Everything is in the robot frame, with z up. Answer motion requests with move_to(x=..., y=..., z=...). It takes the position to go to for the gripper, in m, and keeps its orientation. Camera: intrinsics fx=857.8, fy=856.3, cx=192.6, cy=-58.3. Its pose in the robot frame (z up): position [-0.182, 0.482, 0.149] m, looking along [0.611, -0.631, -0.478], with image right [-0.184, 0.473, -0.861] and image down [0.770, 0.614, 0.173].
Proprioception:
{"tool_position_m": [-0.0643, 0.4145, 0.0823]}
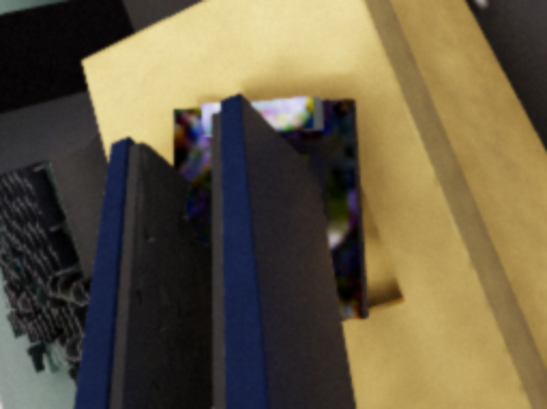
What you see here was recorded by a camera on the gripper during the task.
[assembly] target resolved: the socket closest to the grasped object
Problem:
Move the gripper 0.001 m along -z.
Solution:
move_to(x=-0.0643, y=0.4145, z=0.0813)
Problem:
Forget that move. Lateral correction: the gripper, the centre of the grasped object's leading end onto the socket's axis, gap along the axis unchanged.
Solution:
move_to(x=-0.0618, y=0.4177, z=0.0835)
